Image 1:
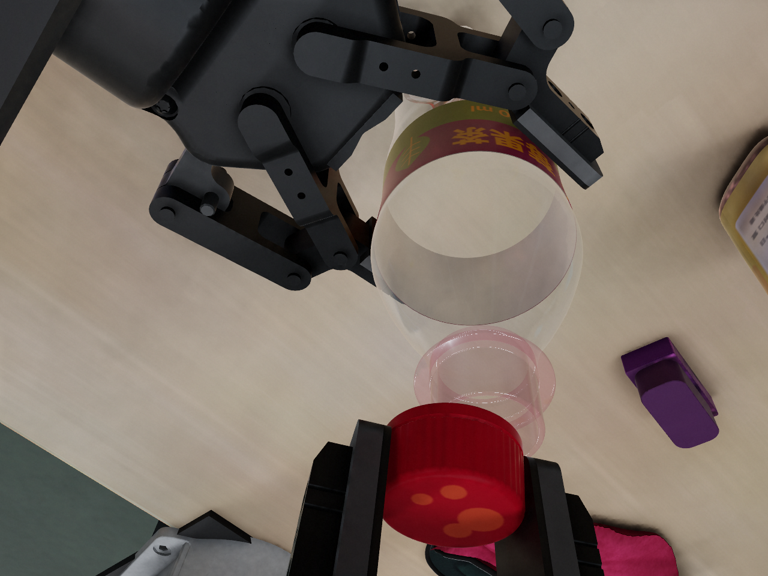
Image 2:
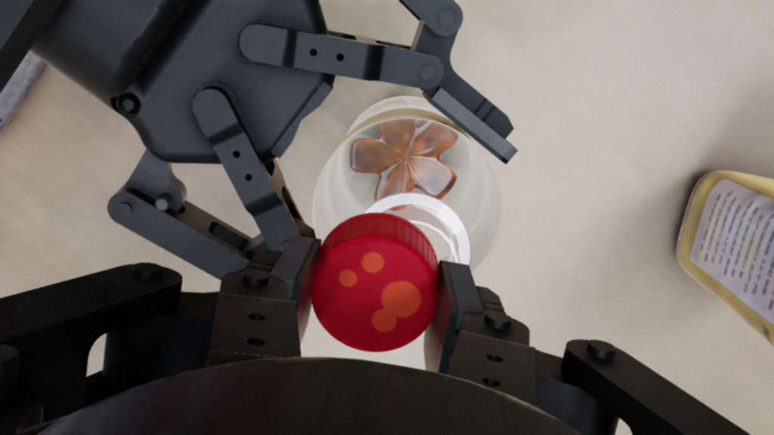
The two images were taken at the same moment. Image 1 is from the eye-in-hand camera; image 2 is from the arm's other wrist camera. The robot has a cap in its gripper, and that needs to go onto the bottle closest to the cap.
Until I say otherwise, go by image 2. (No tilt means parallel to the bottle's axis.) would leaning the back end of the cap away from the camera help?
no
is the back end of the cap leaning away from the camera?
yes
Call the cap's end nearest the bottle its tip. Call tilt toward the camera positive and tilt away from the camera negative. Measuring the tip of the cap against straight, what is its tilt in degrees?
+7°
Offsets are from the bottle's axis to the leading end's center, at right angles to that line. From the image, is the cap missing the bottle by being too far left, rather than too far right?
Yes
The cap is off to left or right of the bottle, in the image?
Left
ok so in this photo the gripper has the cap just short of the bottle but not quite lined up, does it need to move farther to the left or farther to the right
farther to the right
